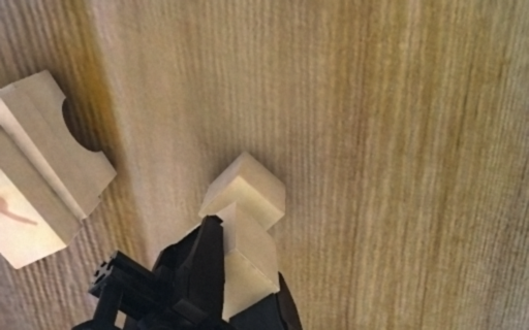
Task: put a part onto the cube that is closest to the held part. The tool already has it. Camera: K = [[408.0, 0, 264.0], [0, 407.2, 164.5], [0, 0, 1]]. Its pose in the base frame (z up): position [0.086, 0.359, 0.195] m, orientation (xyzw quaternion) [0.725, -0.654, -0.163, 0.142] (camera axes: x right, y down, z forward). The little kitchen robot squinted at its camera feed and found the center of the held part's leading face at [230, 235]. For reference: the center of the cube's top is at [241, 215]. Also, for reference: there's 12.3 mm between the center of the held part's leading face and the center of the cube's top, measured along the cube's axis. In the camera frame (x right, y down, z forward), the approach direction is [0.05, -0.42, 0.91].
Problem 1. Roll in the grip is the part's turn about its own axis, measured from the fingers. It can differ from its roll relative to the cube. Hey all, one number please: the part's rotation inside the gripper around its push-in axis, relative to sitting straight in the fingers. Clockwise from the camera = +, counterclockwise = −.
5°

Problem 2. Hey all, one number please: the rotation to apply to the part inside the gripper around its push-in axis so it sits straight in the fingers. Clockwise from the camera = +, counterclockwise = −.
-5°

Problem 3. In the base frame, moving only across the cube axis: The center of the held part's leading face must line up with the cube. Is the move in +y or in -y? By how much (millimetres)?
-y, 3.2 mm

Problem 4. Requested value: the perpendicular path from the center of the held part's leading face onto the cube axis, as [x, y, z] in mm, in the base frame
[3.8, -3.2, 0.0]

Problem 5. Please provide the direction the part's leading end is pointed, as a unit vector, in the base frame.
[0.11, 0.12, -0.99]

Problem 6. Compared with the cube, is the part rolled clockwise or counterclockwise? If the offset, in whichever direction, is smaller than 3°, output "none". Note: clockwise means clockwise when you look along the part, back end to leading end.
Clockwise

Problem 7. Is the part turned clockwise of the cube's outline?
Yes.

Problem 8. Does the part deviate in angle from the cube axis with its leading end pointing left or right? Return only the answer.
Left

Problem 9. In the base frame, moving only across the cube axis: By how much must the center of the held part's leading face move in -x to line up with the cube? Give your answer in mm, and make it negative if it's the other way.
-3.8

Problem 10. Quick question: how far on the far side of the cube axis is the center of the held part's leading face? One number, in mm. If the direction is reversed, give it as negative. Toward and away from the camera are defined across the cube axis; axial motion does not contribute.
4.1

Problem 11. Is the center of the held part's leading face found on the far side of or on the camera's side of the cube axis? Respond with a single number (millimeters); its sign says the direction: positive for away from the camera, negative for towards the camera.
4.1

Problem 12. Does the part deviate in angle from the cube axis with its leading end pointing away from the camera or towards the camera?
Towards

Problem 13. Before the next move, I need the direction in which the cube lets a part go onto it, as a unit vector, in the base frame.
[0.00, 0.00, -1.00]

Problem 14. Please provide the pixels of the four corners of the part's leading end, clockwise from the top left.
[184, 232], [236, 199], [275, 239], [225, 268]

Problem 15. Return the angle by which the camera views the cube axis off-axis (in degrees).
32°

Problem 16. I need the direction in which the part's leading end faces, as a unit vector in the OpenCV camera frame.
[-0.06, -0.53, 0.85]

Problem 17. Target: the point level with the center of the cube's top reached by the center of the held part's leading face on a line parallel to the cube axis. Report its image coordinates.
[233, 221]

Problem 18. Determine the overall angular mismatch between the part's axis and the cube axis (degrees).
10°
